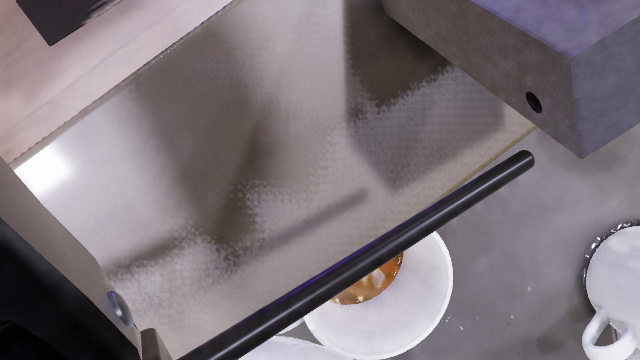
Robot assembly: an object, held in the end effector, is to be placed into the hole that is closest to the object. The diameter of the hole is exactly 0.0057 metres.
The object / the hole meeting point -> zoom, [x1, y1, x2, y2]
[420, 20, 640, 240]
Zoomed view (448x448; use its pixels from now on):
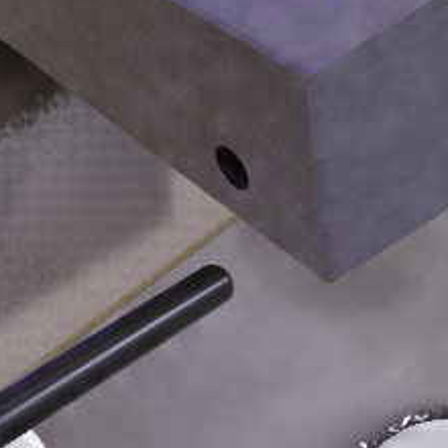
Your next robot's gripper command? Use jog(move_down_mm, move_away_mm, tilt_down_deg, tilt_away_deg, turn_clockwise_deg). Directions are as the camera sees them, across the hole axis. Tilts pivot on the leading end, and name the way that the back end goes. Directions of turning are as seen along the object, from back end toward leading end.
jog(-9.8, 0.8, 0, 15, 0)
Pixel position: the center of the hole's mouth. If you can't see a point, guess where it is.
[231, 168]
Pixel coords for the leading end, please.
[222, 279]
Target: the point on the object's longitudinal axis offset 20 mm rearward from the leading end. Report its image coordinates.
[83, 367]
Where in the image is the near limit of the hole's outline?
[240, 161]
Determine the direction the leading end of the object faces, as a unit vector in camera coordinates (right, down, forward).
[0.82, -0.46, 0.32]
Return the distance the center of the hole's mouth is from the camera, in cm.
14.9 cm
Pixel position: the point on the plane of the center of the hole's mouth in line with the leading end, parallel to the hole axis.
[284, 241]
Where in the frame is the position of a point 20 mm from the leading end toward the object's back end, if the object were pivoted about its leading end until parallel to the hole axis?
[67, 376]
